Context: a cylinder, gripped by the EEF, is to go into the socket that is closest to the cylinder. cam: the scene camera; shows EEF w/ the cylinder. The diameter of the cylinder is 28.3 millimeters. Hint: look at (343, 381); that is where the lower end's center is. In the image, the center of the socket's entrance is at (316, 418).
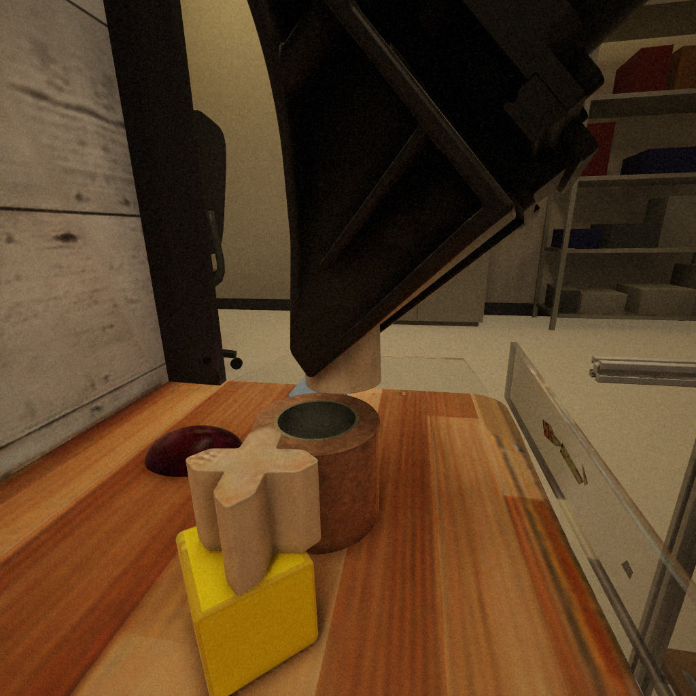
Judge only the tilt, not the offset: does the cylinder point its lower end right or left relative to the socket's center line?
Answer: right

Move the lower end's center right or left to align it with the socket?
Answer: left

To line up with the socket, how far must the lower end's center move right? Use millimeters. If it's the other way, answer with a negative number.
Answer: -10.6

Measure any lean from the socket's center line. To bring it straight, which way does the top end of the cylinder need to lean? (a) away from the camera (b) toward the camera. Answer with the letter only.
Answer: b

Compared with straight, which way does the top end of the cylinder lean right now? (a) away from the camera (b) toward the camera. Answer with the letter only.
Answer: a

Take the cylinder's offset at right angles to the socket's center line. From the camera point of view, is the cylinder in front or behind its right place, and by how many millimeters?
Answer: Behind, 1.2 mm

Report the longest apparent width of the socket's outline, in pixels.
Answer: 78 px

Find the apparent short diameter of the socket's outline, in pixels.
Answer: 37 px

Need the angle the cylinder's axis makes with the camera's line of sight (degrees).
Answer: 72°

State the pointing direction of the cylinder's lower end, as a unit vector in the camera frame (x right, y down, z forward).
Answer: [0.05, 0.98, 0.22]

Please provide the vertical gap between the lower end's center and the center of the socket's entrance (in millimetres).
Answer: 14.1 mm

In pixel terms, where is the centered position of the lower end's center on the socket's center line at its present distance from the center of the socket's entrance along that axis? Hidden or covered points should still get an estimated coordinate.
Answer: (315, 384)

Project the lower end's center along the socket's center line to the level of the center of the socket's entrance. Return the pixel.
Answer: (344, 415)

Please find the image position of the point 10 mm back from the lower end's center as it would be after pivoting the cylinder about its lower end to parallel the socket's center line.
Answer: (343, 356)
